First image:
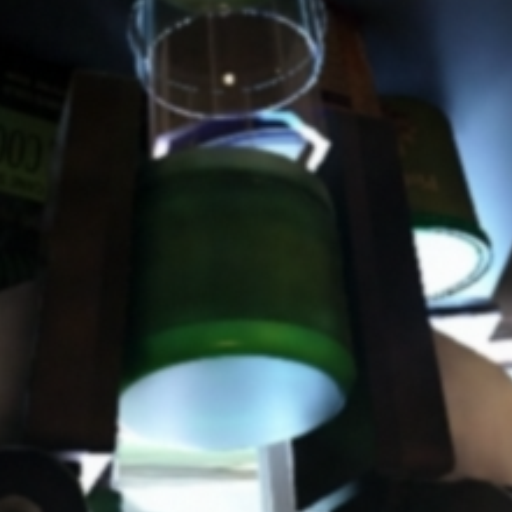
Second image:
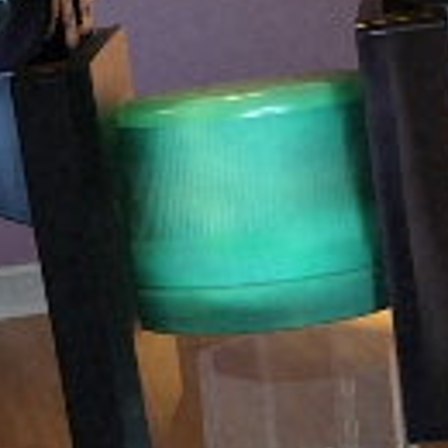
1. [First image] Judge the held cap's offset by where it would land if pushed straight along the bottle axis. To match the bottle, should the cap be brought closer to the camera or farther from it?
Closer
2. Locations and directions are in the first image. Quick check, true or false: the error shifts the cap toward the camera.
False
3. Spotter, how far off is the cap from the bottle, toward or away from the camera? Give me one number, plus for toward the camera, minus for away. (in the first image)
-2.2 mm
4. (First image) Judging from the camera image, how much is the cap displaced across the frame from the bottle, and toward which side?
2.9 mm toward the left
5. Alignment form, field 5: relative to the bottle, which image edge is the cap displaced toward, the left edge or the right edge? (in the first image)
Left edge
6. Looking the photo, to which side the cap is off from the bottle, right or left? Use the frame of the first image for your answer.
Left
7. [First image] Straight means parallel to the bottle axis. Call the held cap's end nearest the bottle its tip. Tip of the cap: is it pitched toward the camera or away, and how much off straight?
Away, 6°
